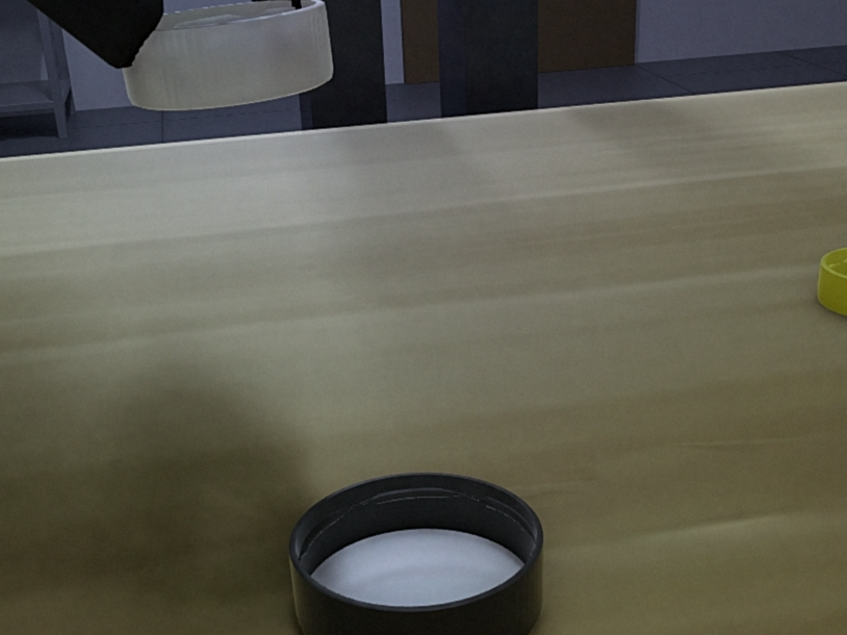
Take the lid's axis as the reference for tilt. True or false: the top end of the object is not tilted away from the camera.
False

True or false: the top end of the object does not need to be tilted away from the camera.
True

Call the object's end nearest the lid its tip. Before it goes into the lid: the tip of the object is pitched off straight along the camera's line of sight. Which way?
Toward the lens

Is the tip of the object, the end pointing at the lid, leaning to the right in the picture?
Yes

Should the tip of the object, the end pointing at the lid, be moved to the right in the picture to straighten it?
No

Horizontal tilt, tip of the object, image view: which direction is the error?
Right

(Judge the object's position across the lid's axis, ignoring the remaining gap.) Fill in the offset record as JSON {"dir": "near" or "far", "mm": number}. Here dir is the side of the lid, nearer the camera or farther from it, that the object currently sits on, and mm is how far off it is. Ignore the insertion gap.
{"dir": "far", "mm": 8.6}

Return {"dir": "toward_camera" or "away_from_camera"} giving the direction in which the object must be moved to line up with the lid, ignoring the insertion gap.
{"dir": "toward_camera"}

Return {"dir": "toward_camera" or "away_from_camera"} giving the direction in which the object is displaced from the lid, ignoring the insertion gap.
{"dir": "away_from_camera"}

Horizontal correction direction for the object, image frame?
right

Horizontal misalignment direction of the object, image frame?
left

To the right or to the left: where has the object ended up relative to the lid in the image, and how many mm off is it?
To the left, 22.9 mm
